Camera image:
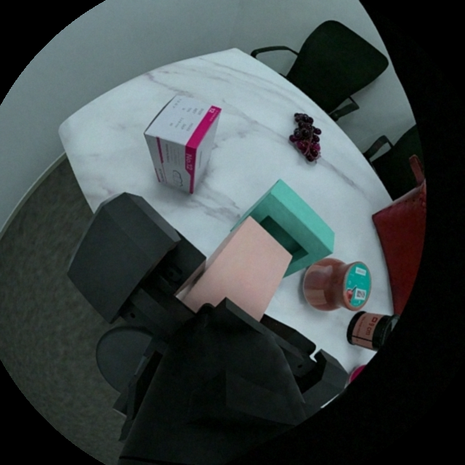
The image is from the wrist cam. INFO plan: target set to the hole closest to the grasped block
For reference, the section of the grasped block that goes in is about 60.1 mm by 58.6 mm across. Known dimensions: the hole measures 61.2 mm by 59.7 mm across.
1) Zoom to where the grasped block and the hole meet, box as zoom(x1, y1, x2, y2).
zoom(180, 140, 350, 310)
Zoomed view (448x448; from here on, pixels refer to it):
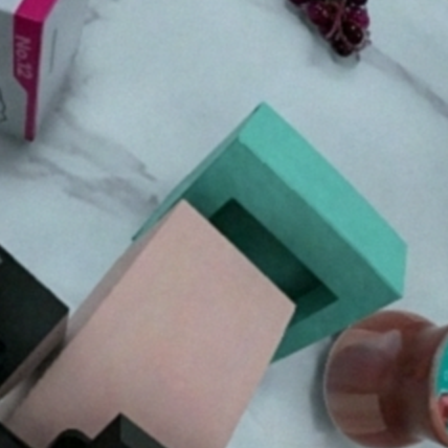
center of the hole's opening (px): (242, 282)
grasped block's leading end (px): (201, 279)
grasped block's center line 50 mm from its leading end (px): (138, 375)
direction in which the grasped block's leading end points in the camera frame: [0.52, -0.64, 0.57]
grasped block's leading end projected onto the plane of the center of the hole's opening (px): (211, 263)
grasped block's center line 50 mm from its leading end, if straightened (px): (146, 371)

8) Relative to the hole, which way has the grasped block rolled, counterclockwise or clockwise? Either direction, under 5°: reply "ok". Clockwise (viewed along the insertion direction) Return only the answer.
ok

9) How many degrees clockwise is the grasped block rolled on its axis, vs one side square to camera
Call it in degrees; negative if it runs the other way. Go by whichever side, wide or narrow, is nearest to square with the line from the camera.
+16

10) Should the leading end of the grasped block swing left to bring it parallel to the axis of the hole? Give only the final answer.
yes

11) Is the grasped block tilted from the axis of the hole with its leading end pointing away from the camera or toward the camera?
toward

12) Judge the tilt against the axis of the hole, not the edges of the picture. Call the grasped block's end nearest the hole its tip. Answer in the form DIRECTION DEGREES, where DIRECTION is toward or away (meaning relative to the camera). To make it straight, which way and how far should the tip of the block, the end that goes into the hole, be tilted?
away 7
